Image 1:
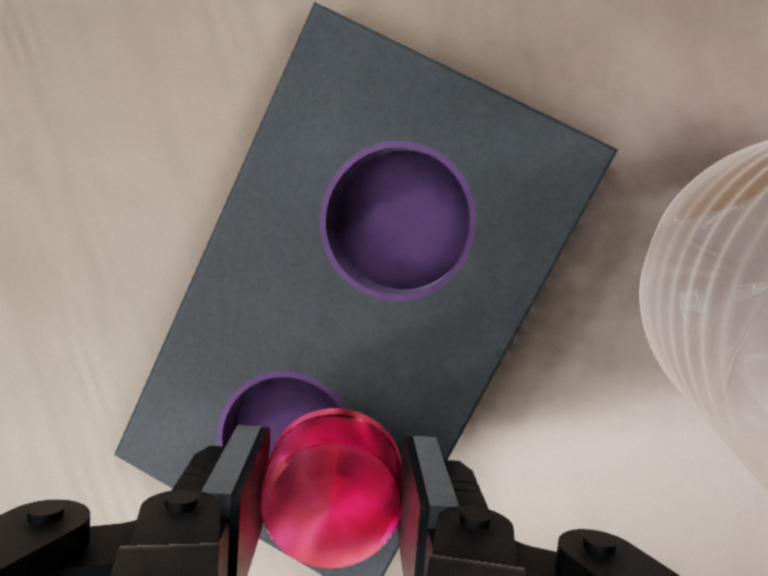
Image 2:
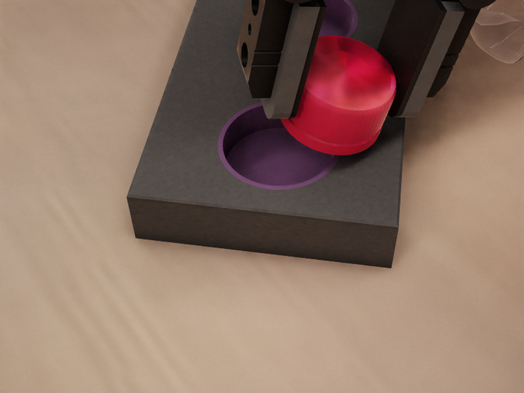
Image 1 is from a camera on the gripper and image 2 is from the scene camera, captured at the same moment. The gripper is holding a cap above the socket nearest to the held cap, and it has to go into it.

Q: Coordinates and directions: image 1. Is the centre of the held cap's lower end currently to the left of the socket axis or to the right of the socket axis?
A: Right

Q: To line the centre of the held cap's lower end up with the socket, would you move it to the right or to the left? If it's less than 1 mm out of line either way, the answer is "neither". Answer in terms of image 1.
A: Left

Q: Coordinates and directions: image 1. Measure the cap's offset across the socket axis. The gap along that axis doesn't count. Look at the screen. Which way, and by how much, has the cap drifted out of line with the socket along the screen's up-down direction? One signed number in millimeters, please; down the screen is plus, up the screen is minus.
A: +2 mm

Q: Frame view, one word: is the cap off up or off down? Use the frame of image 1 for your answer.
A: down

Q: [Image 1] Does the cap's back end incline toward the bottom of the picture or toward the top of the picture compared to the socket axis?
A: Down

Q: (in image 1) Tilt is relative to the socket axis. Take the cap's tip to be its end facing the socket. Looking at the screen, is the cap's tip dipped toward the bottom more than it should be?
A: No

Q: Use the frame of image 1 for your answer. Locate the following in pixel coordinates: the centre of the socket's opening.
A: [286, 443]

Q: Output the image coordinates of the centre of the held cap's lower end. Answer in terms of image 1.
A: [335, 469]

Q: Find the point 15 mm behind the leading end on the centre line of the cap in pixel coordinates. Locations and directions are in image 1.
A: [331, 504]

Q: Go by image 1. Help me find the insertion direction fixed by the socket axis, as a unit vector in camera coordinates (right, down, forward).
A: [0.18, -0.12, 0.98]

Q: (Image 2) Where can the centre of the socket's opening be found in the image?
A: [279, 142]

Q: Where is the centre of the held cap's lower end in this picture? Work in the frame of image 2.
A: [329, 114]

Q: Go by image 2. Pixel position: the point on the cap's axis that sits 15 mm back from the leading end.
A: [344, 76]

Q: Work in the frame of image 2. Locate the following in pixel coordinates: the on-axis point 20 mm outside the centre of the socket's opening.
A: [279, 90]

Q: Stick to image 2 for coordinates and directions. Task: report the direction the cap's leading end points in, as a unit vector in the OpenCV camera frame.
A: [-0.20, 0.61, 0.77]

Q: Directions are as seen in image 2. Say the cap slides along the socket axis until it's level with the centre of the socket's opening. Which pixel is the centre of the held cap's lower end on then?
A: [328, 136]

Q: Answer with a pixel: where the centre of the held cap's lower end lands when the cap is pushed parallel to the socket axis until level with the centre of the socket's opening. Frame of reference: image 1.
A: [344, 456]
